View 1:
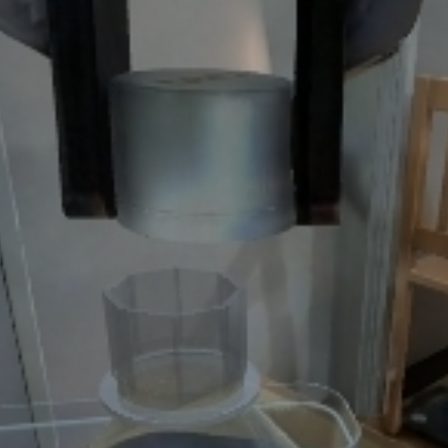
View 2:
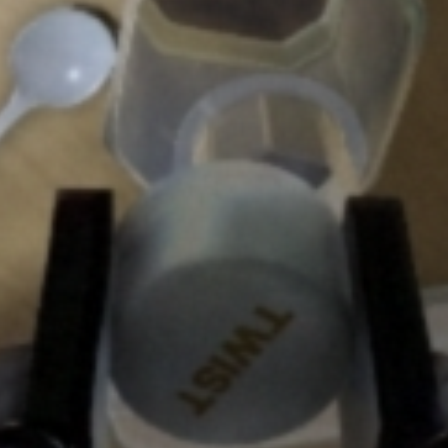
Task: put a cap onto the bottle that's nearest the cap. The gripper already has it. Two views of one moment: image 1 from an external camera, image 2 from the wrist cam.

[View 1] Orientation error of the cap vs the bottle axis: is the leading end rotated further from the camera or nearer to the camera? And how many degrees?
Further, 1°

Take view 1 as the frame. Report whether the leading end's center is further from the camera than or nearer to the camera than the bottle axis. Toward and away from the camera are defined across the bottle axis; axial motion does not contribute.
Nearer

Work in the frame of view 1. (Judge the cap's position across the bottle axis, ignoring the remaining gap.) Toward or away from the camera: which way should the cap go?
Away from the camera

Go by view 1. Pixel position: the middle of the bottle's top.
(175, 288)

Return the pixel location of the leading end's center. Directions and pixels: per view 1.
(210, 214)

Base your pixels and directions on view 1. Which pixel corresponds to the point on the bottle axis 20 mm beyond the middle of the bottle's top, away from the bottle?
(167, 179)

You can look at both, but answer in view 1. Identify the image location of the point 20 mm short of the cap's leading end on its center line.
(206, 89)

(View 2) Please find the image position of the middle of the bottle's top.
(276, 222)

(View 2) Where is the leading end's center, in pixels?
(227, 262)

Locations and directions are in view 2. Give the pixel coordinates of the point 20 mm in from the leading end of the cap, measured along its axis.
(228, 353)

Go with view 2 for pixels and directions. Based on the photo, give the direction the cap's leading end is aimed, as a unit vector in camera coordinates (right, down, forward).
[0.06, -0.30, 0.95]

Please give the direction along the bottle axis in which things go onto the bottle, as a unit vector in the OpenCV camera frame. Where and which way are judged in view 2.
[0.06, -0.31, 0.95]

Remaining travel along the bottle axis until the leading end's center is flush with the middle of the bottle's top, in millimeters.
15.0 mm

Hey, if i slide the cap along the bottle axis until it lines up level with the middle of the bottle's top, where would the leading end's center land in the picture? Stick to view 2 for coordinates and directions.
(226, 207)

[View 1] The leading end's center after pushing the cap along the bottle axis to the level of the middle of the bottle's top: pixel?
(214, 294)

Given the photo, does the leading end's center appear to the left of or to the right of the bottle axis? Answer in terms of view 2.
Left

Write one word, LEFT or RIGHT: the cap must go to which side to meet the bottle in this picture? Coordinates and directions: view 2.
RIGHT
